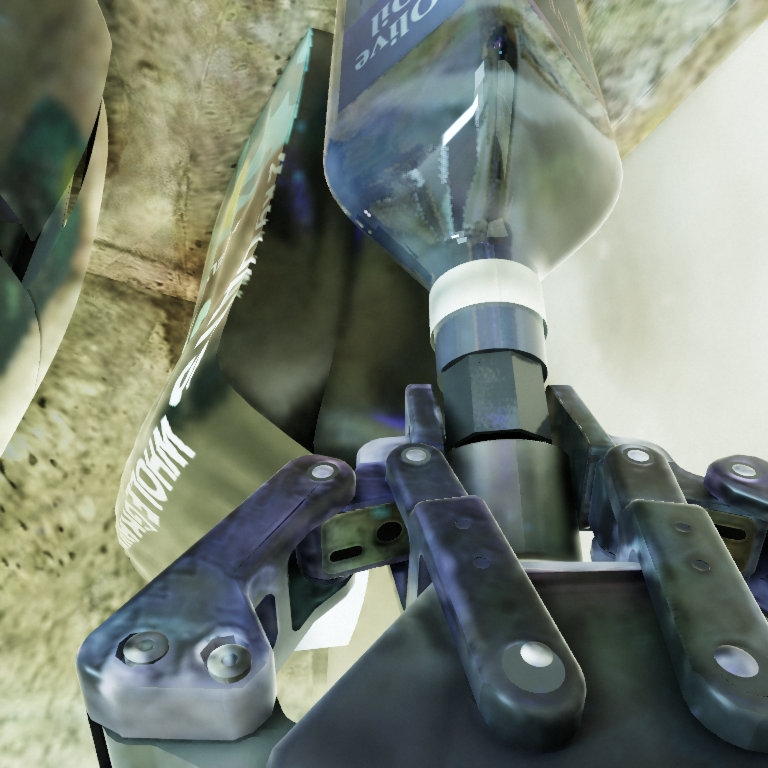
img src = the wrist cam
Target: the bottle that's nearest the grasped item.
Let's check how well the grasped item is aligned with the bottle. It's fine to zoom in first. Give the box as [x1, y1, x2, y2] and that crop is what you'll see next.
[400, 370, 610, 580]
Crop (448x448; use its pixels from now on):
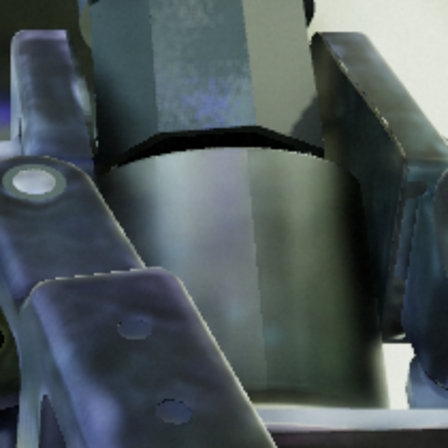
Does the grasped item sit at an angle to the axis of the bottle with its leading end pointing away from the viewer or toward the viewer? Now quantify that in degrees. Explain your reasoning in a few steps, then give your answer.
Leading end at (216, 200)
10 mm back along its center line: (223, 286)
If it were straight, that would be at (224, 284)
The difference has a component of 1.7 px away from the viewer
At about 3.14 px/mm, that's 1.7 / 3.14 = 0.5 mm
Its tail end leans asin(0.5 / 10) = 3° that way, so its leading end points toward the viewer
=> toward, 3°
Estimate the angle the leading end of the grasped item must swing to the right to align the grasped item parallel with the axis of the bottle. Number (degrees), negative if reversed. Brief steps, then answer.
Leading end at (216, 200)
10 mm back along its center line: (223, 286)
If it were straight, that would be at (224, 284)
The difference has a component of 1.5 px to the left
At about 9.22 px/mm, that's 1.5 / 9.22 = 0.2 mm
Its tail end leans asin(0.2 / 10) = 1° that way, so its leading end points to the right
=> -1
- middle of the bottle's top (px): (211, 176)
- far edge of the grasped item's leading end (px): (220, 245)
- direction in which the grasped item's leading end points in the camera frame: [0.01, -0.89, 0.46]
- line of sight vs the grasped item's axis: 70°
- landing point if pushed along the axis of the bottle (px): (213, 178)
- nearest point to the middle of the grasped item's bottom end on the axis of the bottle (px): (214, 199)
